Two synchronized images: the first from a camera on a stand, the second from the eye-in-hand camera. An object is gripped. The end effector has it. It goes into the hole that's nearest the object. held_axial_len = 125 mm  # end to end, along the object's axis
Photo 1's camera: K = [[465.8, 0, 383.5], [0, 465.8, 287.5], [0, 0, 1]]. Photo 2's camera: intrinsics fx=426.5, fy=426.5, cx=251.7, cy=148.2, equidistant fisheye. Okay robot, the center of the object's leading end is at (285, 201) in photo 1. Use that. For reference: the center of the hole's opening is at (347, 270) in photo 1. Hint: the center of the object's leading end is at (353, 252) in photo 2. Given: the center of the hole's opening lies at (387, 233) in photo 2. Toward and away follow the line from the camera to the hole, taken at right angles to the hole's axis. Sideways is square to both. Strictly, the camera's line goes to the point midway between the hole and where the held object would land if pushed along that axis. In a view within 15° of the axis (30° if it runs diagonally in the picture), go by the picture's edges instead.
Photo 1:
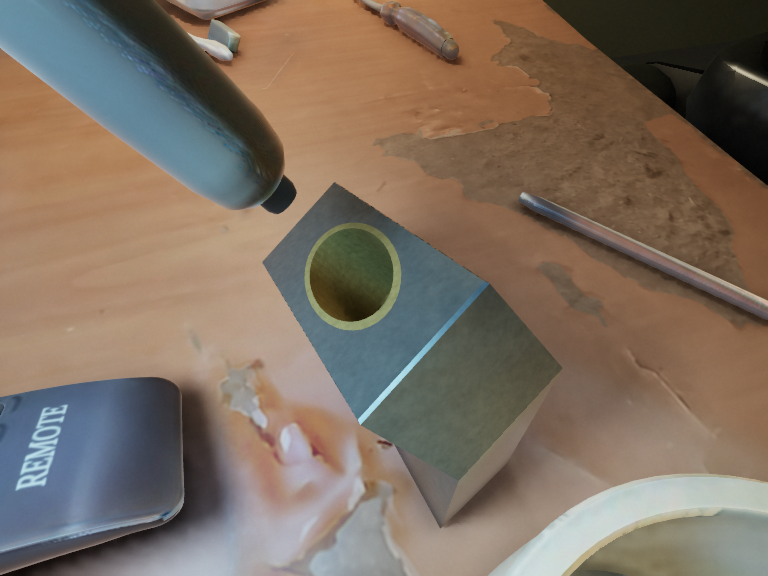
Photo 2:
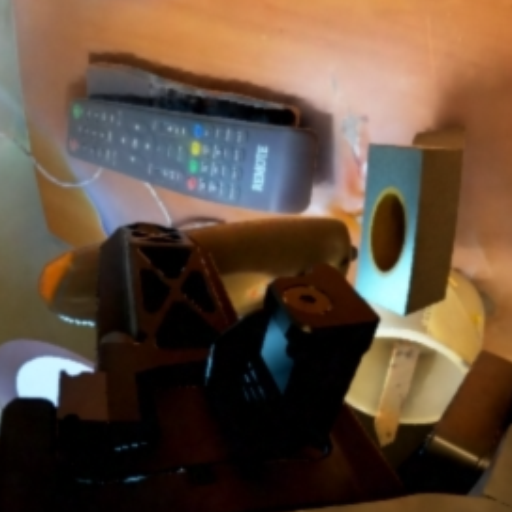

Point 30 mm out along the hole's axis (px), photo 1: (250, 187)
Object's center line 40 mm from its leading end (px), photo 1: (87, 27)
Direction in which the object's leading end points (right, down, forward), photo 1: [0.61, 0.53, 0.59]
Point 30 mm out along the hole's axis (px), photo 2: (341, 241)
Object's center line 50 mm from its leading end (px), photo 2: (253, 268)
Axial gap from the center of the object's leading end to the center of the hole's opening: 25 mm
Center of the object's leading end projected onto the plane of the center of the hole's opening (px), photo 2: (390, 245)
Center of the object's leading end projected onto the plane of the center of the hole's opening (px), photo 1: (363, 270)

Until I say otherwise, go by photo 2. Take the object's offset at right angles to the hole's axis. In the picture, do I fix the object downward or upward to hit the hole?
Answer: Fix it upward in the picture.

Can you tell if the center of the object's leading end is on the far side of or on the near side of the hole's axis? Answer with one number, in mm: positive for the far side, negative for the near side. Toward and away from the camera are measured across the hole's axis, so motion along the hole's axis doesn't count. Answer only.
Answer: -1

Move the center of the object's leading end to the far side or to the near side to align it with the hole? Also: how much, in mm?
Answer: Far side, 1 mm

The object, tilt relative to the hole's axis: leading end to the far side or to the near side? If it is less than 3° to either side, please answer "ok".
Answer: ok

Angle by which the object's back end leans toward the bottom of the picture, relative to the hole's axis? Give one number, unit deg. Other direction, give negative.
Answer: 0
